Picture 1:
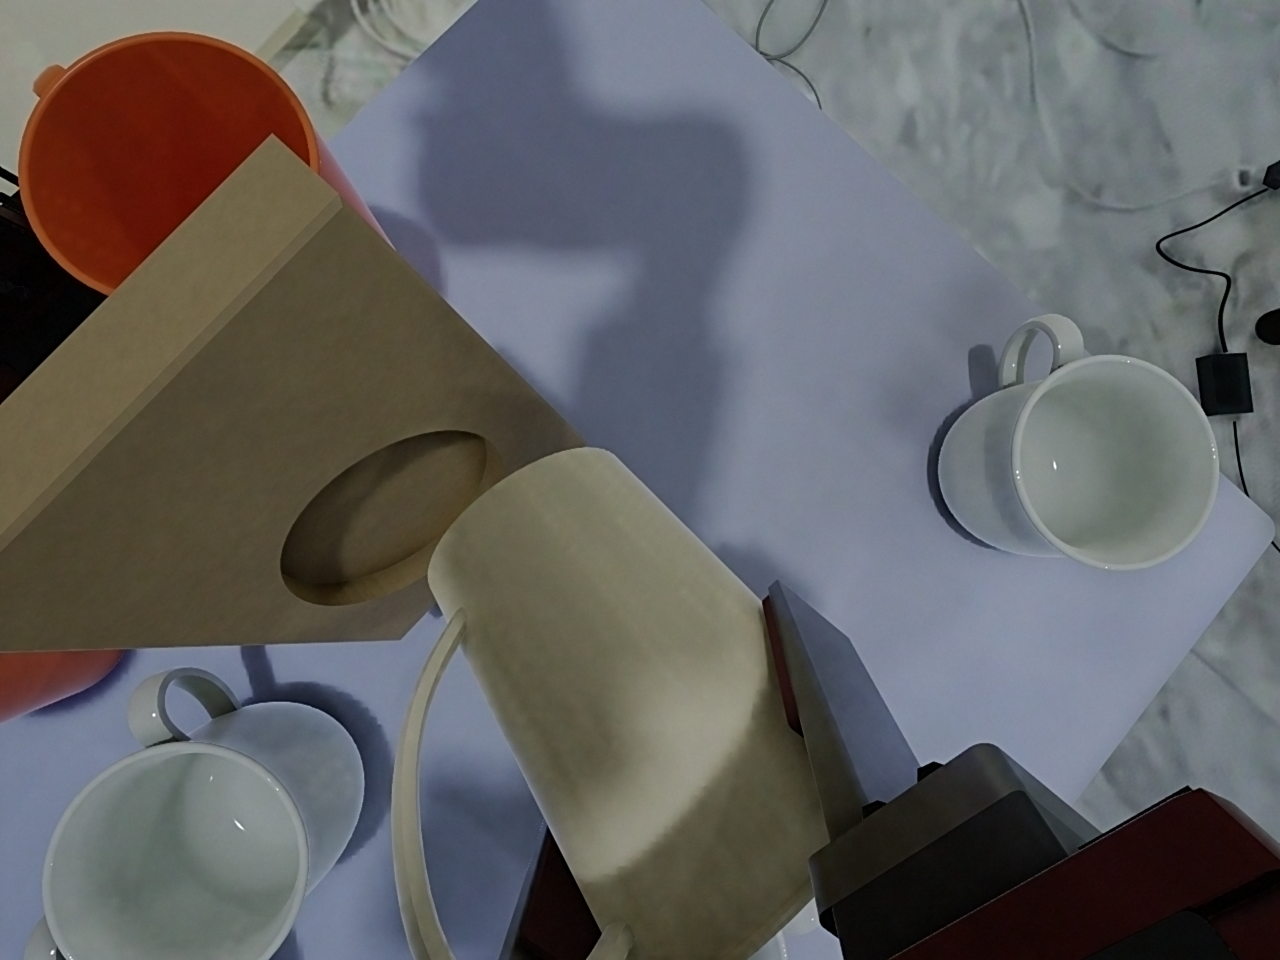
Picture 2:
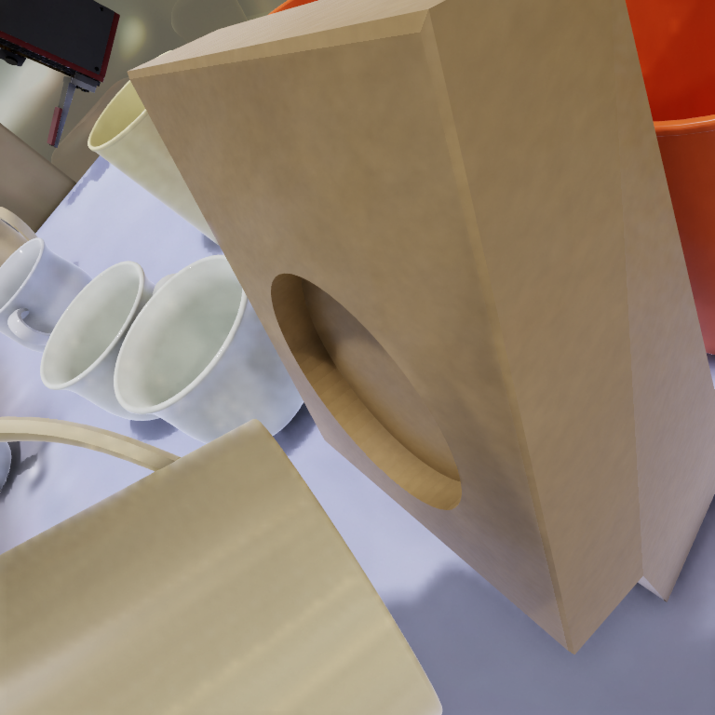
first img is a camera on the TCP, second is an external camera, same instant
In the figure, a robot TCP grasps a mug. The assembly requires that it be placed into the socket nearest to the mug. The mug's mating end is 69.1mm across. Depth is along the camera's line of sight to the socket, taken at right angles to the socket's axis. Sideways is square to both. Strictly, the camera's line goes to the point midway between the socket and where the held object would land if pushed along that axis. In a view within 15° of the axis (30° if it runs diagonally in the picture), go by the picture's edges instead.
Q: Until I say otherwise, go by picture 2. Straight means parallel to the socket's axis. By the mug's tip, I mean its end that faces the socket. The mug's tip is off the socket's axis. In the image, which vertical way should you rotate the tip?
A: Up
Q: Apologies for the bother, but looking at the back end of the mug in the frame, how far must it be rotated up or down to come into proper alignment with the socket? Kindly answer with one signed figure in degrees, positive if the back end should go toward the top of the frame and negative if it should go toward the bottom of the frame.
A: -5°
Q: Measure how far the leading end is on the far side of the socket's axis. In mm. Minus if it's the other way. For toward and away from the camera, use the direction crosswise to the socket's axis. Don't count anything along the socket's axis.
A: -10.2
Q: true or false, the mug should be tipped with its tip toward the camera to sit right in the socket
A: false
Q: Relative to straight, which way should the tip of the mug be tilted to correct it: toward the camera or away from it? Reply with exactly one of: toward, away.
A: away
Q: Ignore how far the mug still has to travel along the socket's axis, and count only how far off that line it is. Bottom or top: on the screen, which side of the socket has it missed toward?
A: bottom
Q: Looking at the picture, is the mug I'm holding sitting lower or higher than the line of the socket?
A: lower
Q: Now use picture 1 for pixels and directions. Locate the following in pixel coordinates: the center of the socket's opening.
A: (407,522)
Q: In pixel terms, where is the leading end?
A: (533,527)
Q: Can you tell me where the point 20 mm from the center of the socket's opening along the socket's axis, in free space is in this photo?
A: (443,566)
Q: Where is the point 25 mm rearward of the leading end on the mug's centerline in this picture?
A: (578,589)
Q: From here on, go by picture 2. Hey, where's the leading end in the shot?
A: (340,554)
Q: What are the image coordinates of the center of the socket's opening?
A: (357,396)
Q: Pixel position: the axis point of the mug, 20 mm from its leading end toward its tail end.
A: (258,614)
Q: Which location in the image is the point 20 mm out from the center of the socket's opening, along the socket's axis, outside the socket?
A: (293,445)
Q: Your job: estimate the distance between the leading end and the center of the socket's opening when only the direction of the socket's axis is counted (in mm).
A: 27.6
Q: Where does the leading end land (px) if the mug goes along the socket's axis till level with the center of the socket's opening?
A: (434,471)
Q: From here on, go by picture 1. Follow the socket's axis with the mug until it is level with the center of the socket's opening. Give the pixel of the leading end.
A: (481,471)
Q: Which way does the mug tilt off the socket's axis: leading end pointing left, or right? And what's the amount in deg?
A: 6° right
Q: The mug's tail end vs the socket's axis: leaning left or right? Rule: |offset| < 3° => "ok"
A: left
